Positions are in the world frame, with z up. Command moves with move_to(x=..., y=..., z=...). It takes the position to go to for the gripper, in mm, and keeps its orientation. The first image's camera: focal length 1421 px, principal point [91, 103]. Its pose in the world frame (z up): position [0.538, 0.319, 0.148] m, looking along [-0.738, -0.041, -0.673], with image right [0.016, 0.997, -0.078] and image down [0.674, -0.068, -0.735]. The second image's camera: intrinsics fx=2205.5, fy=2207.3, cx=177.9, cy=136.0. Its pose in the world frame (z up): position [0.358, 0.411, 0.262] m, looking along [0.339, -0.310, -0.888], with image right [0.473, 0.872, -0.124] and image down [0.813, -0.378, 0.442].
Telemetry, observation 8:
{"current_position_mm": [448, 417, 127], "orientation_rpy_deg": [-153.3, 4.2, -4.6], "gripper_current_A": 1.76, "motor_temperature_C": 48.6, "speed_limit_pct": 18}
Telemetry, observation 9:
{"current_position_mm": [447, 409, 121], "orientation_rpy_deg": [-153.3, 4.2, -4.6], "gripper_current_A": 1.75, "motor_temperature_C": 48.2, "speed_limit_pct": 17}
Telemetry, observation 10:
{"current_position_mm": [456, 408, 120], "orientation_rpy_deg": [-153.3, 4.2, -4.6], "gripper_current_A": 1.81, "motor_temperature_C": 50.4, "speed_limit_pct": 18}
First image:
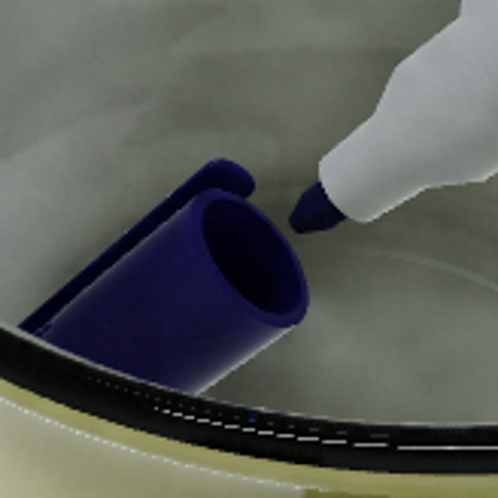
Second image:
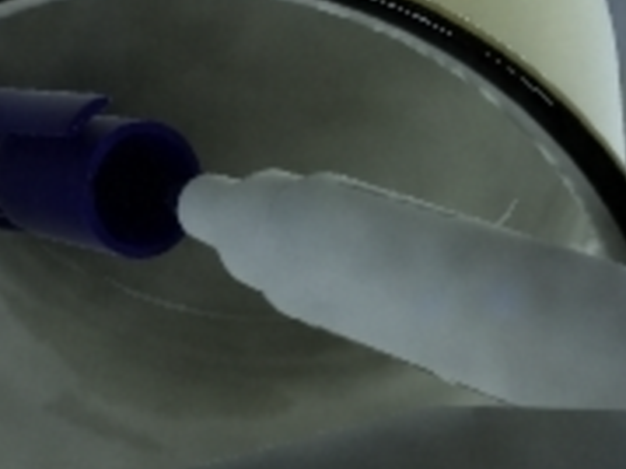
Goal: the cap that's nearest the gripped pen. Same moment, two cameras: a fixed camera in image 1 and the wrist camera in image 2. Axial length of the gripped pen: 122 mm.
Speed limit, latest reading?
18%
